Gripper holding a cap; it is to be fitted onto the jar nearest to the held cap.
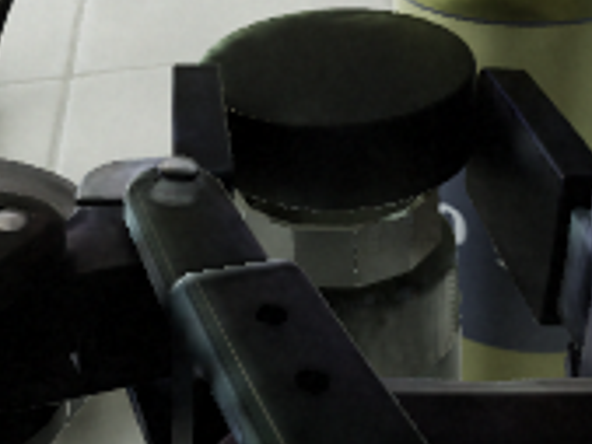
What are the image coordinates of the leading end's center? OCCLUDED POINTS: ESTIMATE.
(337, 138)
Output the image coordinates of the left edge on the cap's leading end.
(202, 146)
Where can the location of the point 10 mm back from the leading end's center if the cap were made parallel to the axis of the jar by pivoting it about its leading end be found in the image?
(333, 83)
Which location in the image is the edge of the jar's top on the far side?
(329, 120)
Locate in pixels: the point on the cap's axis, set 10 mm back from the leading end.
(333, 84)
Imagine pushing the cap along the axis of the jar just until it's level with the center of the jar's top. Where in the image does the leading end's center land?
(341, 207)
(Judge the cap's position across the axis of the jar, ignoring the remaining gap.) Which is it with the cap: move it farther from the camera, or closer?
Move it farther from the camera, 12.1 mm.
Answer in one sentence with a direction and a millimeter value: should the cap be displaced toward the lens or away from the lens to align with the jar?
It should be displaced 12.1 mm away from the lens.
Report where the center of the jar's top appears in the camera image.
(332, 171)
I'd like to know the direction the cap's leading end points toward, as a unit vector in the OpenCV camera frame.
[0.12, 0.91, 0.40]
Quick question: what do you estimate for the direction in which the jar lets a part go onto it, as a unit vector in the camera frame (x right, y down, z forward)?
[0.11, 0.92, 0.38]
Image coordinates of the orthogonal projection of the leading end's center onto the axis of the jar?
(327, 105)
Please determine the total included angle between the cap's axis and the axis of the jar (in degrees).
1.2°
